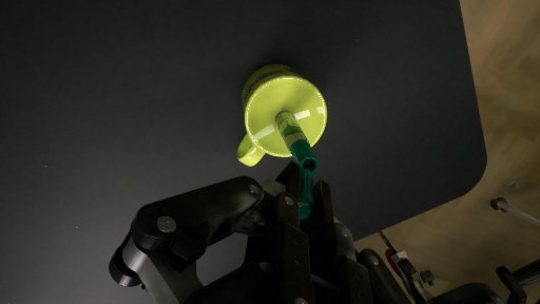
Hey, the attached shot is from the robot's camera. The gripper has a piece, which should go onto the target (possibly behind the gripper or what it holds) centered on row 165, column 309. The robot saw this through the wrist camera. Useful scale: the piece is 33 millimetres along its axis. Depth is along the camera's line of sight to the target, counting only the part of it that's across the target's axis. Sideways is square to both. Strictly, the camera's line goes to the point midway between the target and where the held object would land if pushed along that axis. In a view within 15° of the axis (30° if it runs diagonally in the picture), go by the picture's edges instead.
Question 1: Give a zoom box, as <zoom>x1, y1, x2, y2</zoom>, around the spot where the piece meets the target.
<zoom>230, 130, 340, 240</zoom>
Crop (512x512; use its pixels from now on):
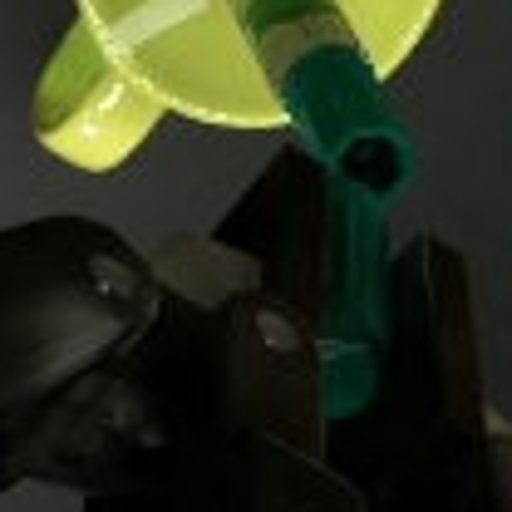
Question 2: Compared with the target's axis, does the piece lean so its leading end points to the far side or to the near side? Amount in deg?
Near side, 1.2°
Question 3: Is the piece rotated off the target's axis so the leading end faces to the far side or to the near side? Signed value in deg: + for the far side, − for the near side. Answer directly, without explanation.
-1.2
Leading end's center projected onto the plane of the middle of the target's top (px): (305, 185)
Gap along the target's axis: 13 mm
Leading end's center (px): (323, 225)
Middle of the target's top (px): (370, 166)
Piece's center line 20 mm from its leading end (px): (323, 312)
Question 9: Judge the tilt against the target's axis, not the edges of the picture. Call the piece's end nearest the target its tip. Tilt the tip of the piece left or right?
Left
